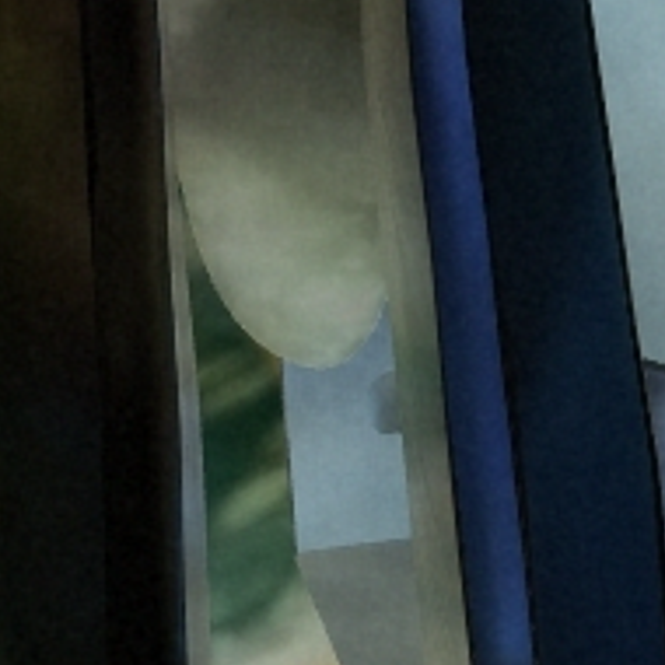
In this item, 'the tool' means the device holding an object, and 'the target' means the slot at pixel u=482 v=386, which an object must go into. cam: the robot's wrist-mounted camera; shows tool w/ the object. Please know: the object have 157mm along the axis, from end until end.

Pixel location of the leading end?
(316, 359)

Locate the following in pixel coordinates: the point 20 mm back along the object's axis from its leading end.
(299, 191)

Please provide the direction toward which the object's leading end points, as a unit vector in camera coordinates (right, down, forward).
[0.01, 0.45, 0.89]

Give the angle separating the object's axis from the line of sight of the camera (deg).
27

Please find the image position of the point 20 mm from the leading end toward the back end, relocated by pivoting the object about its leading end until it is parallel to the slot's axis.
(264, 196)

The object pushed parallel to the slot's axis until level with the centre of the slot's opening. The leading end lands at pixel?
(330, 403)

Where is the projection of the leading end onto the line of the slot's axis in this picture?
(475, 341)
